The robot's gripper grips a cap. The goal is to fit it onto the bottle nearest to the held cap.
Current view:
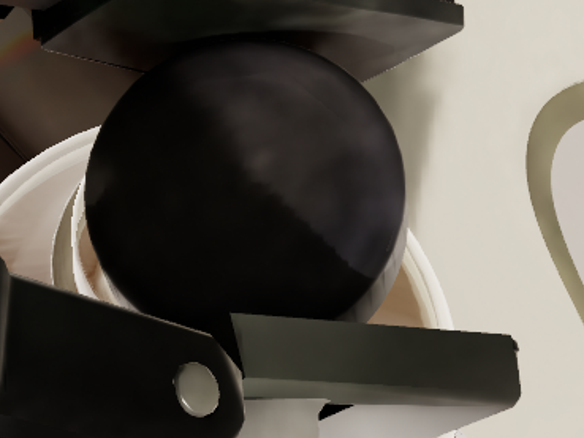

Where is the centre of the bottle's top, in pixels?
(194, 224)

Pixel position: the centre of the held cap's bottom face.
(251, 221)

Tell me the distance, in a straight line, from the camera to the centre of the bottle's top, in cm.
22.5 cm

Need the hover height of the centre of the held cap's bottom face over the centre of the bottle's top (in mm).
5.8 mm

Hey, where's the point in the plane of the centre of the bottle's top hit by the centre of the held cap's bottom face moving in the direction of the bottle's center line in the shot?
(248, 239)

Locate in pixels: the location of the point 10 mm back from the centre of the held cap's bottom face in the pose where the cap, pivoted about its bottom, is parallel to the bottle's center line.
(255, 187)

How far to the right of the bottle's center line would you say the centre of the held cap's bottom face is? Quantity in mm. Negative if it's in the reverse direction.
5.5

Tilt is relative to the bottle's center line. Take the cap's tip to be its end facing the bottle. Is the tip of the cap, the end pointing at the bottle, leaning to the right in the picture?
Yes

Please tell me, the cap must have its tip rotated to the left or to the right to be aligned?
To the left.

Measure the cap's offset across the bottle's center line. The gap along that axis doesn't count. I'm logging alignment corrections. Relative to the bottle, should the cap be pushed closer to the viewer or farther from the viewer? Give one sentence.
It should be pushed farther from the viewer.

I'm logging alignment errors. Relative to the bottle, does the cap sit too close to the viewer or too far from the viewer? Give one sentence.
It sits too close to the viewer.
